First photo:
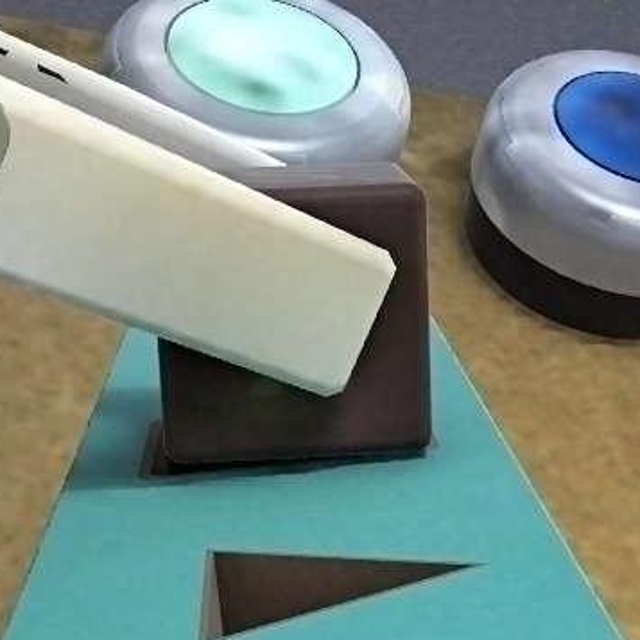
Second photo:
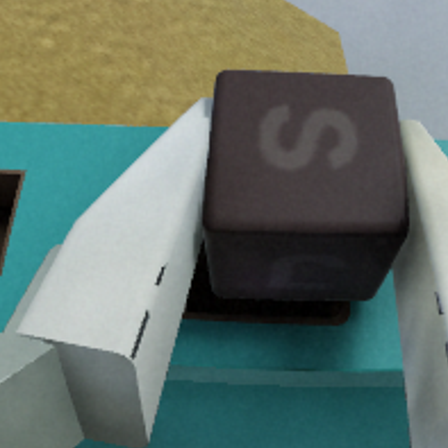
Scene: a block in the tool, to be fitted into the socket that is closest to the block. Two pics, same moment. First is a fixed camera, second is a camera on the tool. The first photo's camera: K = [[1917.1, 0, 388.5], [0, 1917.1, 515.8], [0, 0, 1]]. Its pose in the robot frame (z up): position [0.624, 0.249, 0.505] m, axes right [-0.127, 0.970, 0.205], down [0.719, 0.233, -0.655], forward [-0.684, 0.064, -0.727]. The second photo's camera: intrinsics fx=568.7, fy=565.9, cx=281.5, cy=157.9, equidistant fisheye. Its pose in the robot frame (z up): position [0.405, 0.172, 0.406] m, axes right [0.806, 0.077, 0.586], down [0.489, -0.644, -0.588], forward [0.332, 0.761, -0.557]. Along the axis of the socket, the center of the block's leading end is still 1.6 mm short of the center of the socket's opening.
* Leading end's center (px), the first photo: (295,432)
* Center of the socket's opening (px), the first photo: (286,433)
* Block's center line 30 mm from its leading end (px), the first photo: (284,190)
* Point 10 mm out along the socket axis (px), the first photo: (278,357)
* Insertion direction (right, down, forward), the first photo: [0.09, 0.96, 0.26]
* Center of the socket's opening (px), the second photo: (260,237)
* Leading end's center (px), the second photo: (294,230)
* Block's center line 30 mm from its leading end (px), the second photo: (307,146)
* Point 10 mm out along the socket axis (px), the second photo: (260,217)
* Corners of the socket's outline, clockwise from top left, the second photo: (187,163), (339,169), (342,318), (171,310)
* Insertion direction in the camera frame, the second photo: [-0.04, 0.51, 0.86]
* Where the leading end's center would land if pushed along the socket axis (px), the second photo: (293,233)
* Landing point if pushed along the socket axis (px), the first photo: (296,444)

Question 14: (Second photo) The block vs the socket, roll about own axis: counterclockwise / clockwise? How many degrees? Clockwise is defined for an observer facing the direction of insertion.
Counterclockwise, 1 deg

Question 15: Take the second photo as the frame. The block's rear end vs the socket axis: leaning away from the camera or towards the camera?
Away

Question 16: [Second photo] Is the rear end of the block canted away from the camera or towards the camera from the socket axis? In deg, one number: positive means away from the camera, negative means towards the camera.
3

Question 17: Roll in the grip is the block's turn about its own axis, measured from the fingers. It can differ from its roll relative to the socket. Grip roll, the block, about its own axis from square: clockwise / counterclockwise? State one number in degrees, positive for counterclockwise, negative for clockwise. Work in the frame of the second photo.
5

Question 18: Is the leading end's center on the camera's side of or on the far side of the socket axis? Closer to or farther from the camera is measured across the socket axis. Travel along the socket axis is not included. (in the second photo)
Far side

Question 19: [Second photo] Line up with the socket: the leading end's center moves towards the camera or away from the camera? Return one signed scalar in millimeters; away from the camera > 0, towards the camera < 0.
-1

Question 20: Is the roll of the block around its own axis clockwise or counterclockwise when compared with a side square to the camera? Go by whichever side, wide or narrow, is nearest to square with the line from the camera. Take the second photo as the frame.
Counterclockwise

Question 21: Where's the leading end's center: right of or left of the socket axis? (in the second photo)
Right
